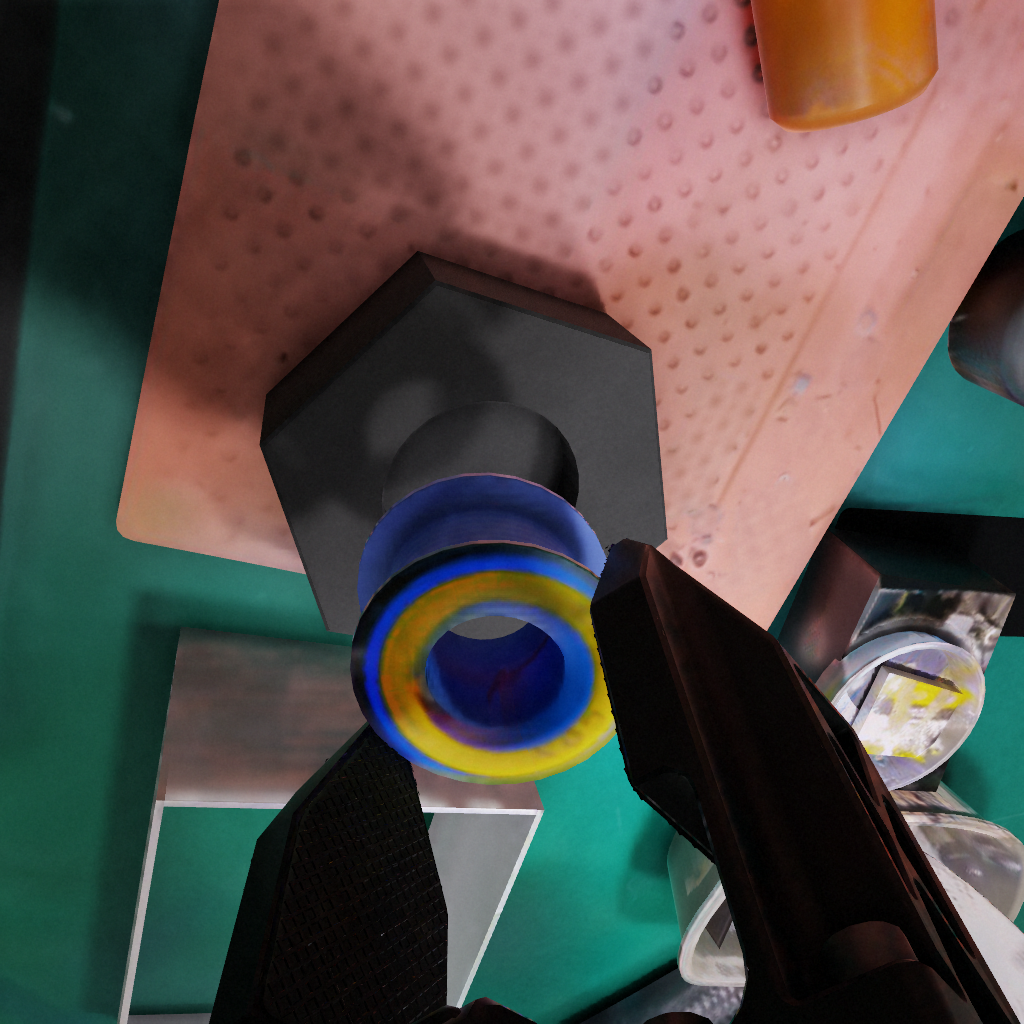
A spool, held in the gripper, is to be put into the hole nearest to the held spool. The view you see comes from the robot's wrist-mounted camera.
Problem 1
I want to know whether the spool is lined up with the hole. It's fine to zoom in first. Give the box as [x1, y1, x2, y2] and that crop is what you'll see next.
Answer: [190, 200, 680, 690]
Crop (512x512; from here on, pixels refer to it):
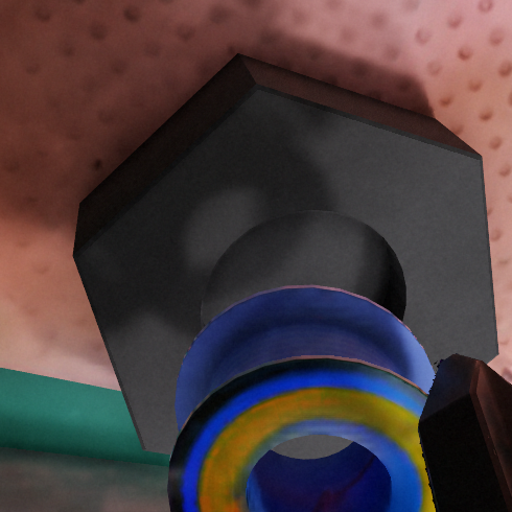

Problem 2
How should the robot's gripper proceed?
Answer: Swing the spool's back end 12° right and 5° farther from the camera, pivoting on its leading end. Move the spool 6.0 mm right and 5.8 mm farther from the camera. Then slide it straight in.

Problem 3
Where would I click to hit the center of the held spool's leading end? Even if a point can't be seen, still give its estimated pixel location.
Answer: [306, 406]

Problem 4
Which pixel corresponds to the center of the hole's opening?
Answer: [305, 310]

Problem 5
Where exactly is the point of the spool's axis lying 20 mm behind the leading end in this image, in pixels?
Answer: [300, 483]

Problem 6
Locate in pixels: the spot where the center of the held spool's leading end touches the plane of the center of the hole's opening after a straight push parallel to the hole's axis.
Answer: [269, 297]

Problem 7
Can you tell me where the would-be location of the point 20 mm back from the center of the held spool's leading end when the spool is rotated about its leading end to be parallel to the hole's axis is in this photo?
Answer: [332, 482]

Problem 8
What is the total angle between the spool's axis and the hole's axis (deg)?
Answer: 13°
